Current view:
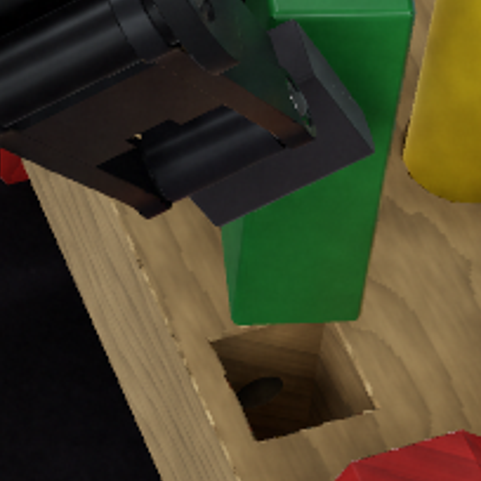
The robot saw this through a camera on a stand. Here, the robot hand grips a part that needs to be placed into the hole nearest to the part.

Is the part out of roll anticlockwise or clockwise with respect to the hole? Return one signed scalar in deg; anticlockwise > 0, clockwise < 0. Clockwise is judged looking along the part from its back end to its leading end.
-16.0
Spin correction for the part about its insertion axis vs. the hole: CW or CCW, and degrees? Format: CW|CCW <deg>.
CCW 16.0
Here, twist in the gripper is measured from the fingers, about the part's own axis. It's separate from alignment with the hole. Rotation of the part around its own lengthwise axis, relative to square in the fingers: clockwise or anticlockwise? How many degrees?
8.6° clockwise
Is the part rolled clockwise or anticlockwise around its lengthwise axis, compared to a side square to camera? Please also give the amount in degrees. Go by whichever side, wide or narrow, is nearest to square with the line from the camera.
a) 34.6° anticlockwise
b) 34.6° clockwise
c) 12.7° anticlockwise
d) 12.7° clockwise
c
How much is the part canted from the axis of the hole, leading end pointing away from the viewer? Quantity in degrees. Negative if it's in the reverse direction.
+0.3
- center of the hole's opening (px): (293, 373)
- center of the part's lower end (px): (289, 275)
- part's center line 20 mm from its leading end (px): (305, 167)
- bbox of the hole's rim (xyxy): [210, 307, 377, 441]
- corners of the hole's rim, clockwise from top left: (210, 339), (328, 307), (377, 407), (257, 441)
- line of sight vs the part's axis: 36.5°
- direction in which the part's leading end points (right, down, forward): [-0.11, 0.58, 0.81]
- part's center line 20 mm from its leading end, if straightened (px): (307, 167)
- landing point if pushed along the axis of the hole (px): (273, 373)
